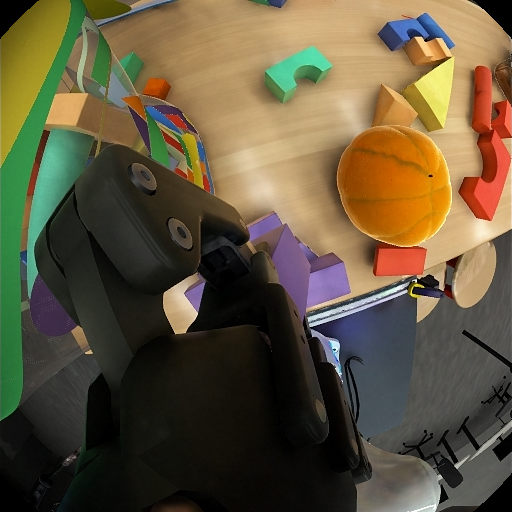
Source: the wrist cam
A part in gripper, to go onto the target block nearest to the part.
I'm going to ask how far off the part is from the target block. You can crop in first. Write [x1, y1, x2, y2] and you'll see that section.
[180, 180, 330, 330]
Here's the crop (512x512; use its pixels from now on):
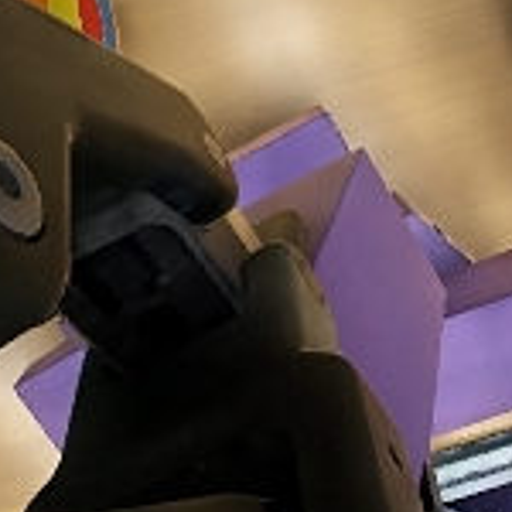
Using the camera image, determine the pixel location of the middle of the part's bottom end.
(257, 289)
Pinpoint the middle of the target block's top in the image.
(252, 217)
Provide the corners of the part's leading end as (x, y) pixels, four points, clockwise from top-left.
(90, 286), (364, 144), (447, 291), (174, 402)
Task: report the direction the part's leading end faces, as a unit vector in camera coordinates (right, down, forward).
[0.25, -0.43, 0.87]
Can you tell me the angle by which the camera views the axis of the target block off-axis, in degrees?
12.1
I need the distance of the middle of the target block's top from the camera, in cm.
25.5 cm
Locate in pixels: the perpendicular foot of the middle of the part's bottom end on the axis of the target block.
(246, 294)
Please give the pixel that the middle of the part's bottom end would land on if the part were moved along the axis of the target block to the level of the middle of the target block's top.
(260, 214)
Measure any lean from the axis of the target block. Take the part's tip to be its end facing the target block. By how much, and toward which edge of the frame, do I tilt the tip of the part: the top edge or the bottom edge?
11.3° toward the bottom edge
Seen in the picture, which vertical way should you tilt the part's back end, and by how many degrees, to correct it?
Up, 11.3°
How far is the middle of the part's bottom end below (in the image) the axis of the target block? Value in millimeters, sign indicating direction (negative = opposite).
-1.2
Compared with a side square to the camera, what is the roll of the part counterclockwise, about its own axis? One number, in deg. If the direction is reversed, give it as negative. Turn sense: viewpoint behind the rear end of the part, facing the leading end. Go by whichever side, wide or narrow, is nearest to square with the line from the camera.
-32.5
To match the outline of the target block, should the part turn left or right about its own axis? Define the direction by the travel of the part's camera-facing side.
Right
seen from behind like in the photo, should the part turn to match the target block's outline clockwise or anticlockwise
clockwise
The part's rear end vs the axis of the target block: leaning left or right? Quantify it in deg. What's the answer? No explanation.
14.0° left
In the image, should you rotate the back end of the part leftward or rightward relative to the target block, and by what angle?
Rightward, 14.0°
